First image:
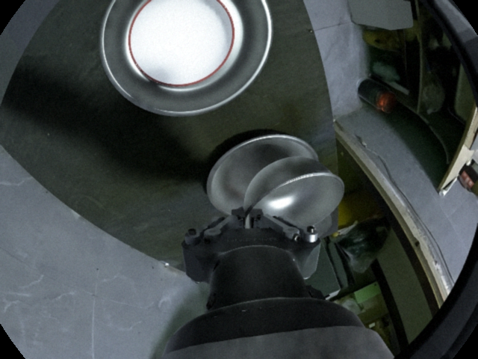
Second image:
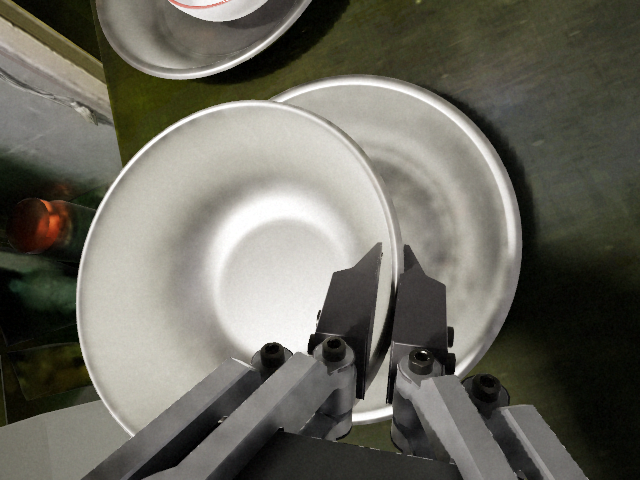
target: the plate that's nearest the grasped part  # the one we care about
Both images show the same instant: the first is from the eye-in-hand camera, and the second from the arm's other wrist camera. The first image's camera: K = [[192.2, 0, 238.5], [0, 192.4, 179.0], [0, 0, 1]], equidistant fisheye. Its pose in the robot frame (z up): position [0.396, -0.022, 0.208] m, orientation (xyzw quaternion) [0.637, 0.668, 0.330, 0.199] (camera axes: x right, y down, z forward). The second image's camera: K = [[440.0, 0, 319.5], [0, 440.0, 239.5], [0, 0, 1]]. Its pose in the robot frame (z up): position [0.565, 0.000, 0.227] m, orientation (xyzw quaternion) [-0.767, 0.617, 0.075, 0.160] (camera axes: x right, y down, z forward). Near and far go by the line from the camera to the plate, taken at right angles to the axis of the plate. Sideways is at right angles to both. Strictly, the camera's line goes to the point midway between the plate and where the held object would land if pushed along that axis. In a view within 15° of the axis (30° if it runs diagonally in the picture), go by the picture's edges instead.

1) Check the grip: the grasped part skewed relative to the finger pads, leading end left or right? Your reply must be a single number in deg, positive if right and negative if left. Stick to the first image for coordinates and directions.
-10
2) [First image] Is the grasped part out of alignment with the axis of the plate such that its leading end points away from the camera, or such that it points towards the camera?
Towards
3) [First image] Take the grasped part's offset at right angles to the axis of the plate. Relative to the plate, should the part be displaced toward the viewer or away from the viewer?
Away from the viewer
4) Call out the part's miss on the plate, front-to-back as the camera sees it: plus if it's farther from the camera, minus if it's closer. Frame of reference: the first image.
-17.3 mm
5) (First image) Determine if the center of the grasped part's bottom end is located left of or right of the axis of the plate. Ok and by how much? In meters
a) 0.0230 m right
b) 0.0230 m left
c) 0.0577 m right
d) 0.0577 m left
a
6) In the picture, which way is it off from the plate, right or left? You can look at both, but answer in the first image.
right
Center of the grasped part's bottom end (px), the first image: [282, 180]
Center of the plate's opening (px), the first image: [266, 186]
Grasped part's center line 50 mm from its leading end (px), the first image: [296, 212]
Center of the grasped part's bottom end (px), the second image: [280, 286]
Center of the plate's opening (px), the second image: [328, 239]
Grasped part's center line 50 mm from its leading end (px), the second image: [218, 270]
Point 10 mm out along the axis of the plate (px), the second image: [322, 235]
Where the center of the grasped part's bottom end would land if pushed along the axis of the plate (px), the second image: [292, 287]
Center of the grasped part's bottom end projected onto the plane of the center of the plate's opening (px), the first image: [278, 172]
